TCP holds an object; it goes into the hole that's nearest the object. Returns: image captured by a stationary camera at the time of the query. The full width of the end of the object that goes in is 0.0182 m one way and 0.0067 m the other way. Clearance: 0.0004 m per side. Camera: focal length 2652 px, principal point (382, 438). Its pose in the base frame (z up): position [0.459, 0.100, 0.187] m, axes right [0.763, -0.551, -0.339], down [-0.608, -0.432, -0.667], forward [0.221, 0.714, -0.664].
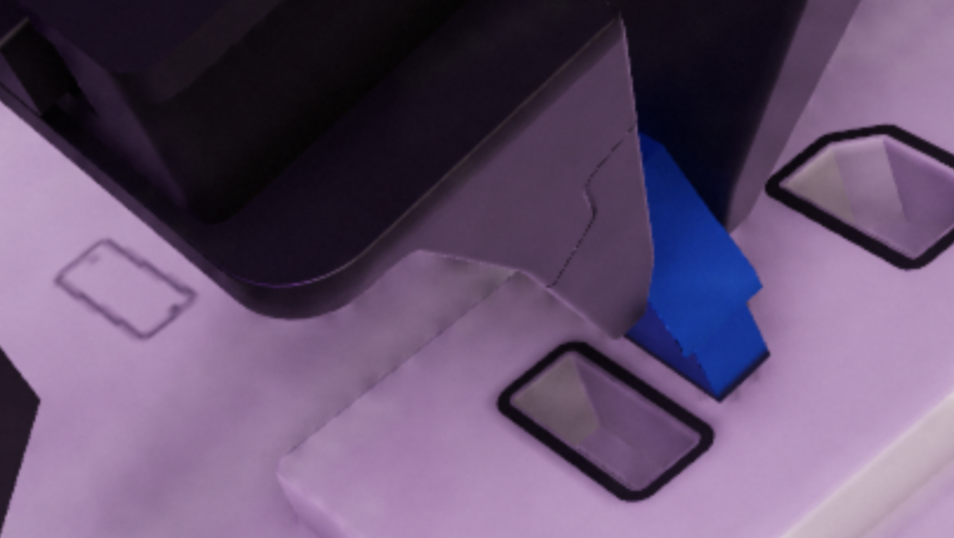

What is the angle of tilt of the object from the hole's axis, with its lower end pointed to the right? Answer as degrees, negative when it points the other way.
4.3

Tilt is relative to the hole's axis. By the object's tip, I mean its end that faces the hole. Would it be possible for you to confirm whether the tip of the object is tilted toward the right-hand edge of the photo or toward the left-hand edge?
It is tilted toward the right-hand edge.

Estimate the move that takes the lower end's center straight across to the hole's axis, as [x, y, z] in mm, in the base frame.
[-10.3, 1.1, 0.0]

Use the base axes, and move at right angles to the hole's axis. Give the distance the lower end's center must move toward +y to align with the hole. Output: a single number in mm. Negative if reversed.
1

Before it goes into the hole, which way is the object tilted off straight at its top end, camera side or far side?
Camera side

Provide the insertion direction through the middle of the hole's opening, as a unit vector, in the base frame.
[0.00, 0.00, -1.00]

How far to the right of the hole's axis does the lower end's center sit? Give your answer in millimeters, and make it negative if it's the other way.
10

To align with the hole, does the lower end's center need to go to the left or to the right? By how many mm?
left, 10 mm

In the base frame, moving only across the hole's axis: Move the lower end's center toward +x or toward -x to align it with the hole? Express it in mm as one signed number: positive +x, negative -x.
-10

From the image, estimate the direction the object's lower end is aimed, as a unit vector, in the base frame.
[0.10, 0.04, -0.99]

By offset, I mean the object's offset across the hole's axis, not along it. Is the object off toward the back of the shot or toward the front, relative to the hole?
Toward the back

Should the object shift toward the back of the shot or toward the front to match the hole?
Toward the front

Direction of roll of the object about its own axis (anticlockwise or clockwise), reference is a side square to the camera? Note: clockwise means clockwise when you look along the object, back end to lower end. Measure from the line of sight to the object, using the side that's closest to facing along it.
anticlockwise
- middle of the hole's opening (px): (602, 418)
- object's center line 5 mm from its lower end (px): (665, 303)
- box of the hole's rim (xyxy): [511, 352, 698, 489]
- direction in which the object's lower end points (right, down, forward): [0.39, 0.58, 0.71]
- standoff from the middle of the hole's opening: 3 mm
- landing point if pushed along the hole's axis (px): (690, 357)
